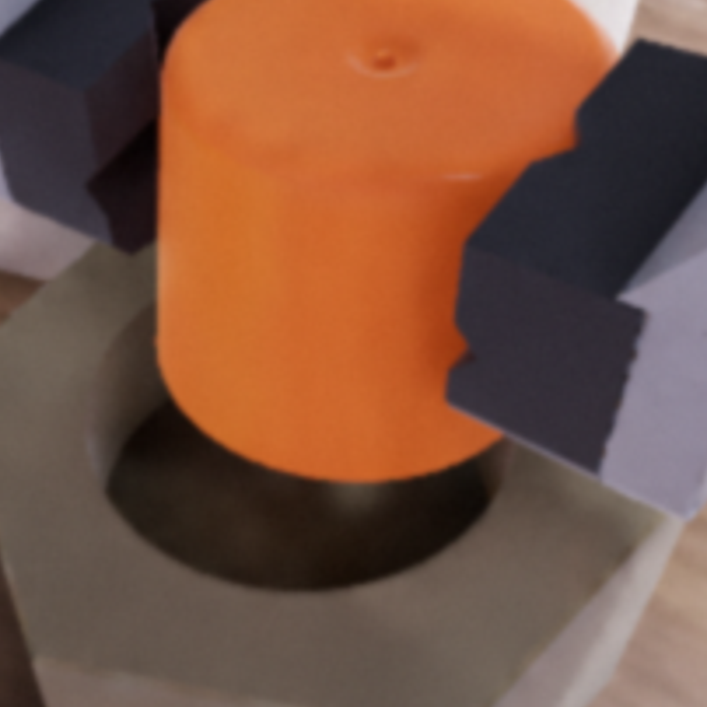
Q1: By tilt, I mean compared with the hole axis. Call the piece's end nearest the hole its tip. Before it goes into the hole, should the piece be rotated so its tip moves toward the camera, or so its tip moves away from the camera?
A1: It should be rotated so its tip moves away from the camera.
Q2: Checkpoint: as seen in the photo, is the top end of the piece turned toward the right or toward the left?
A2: right
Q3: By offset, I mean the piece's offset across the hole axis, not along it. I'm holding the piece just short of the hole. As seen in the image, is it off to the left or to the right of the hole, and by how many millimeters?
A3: To the right, 3 mm
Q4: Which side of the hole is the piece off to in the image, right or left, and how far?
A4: Right, 3 mm
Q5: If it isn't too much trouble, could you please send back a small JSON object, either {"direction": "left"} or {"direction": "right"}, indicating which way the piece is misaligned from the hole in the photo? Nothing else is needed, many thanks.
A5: {"direction": "right"}
